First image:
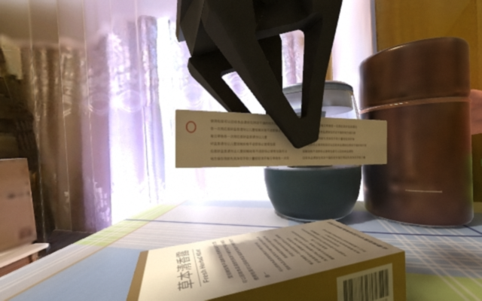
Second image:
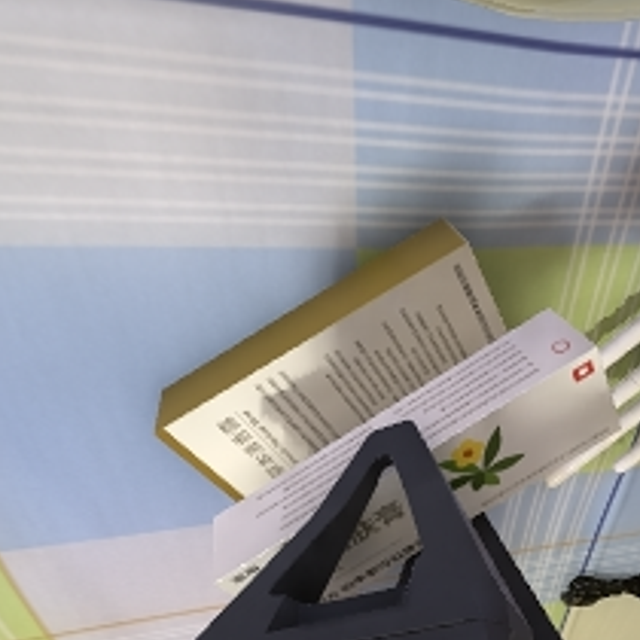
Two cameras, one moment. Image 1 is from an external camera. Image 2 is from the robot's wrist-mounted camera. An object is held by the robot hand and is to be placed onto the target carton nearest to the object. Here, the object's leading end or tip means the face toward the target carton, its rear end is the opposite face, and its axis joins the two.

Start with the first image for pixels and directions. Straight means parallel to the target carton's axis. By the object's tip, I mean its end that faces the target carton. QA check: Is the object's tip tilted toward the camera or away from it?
The tip is tilted 2° toward the camera.
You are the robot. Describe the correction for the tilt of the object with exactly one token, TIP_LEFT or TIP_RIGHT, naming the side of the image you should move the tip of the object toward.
TIP_RIGHT
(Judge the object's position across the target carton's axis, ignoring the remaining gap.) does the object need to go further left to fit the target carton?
yes
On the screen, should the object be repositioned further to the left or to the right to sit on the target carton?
It should be repositioned further to the left.
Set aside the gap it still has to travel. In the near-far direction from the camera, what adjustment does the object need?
Move it nearer the camera.
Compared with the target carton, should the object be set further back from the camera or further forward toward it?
Further forward
